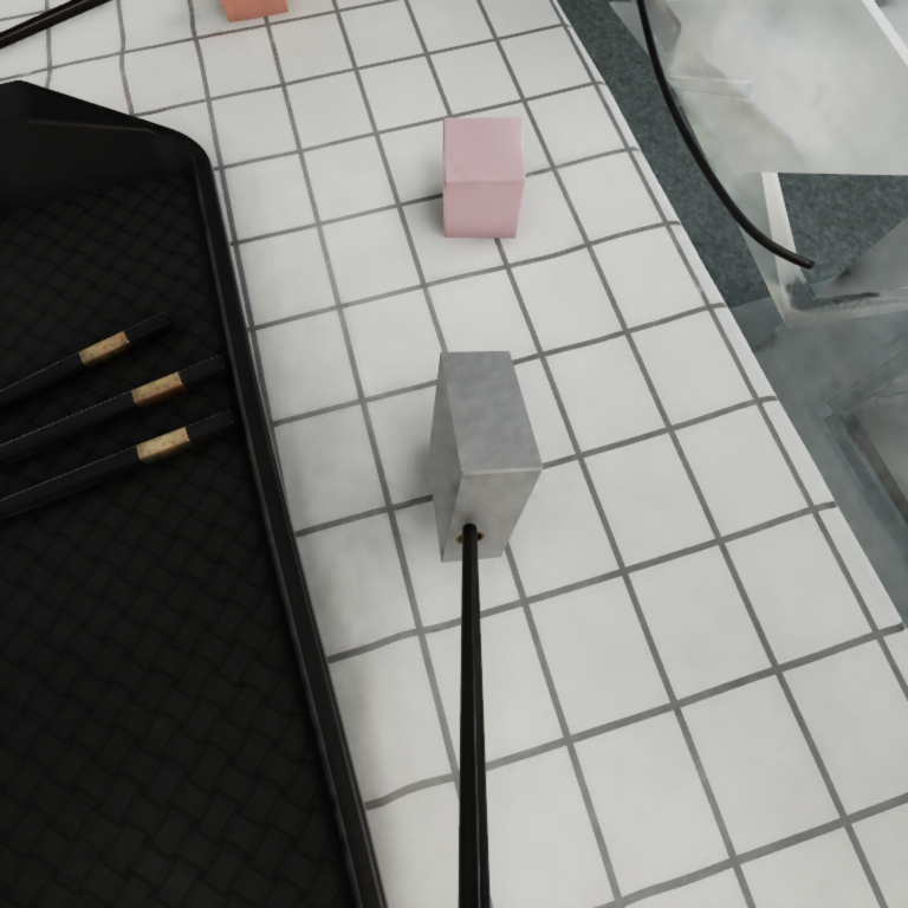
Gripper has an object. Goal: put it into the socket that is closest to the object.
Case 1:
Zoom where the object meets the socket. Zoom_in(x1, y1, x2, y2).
zoom_in(390, 500, 540, 650)
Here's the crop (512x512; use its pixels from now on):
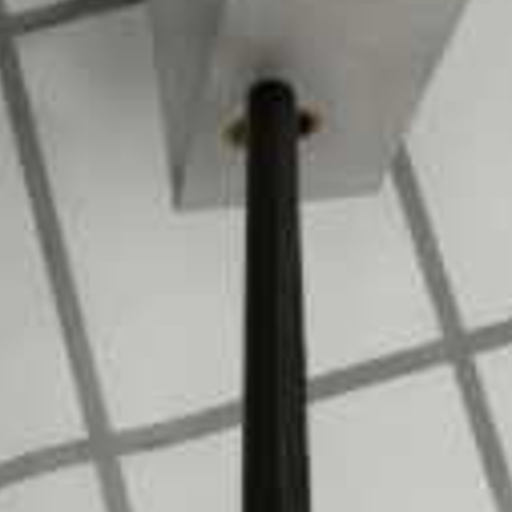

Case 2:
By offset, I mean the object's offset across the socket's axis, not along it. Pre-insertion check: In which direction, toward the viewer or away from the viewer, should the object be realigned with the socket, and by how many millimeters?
Away from the viewer, 9 mm

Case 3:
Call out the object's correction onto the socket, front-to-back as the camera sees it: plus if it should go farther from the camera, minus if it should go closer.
+9 mm

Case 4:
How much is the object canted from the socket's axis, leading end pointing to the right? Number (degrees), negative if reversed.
8

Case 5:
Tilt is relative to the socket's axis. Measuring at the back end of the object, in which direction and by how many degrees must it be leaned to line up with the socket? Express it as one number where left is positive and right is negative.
-8°

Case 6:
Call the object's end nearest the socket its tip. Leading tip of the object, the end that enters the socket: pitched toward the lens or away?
Away

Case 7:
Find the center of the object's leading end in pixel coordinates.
[271, 87]

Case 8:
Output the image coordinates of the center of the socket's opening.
[272, 129]

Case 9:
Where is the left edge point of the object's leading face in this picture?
[246, 88]

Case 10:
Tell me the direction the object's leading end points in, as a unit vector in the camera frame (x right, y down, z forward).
[0.01, -0.79, 0.62]

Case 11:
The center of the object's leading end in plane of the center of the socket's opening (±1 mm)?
Yes

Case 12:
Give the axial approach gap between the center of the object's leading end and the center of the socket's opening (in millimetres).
0 mm

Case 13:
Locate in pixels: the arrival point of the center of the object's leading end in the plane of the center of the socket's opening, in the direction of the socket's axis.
[270, 82]

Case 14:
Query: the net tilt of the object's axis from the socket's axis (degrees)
9°
